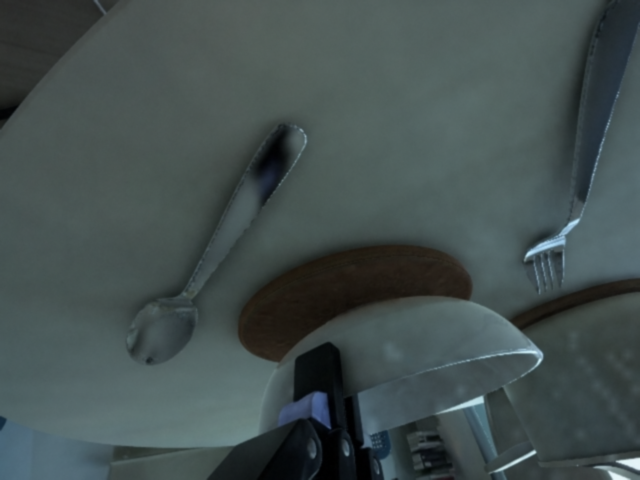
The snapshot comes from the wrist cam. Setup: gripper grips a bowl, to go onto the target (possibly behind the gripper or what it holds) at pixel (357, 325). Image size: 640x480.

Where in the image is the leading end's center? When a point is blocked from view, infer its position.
(369, 329)

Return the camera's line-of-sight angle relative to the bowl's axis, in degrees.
69°

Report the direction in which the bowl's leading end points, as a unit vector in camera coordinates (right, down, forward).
[-0.22, -0.74, 0.64]

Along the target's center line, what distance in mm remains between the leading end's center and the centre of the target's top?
8.6 mm

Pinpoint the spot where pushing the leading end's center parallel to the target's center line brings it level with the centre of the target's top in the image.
(366, 318)

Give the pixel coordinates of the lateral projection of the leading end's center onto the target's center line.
(359, 336)

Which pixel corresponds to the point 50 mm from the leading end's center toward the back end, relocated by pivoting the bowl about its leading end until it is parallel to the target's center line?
(390, 401)

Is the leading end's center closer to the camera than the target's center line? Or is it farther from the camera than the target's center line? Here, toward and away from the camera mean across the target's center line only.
Closer

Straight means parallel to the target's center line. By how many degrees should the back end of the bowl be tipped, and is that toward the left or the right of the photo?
4°, toward the left.

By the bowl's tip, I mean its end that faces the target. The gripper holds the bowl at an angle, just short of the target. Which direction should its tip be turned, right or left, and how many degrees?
Right, 4 degrees

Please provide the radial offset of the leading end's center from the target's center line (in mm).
13.2 mm
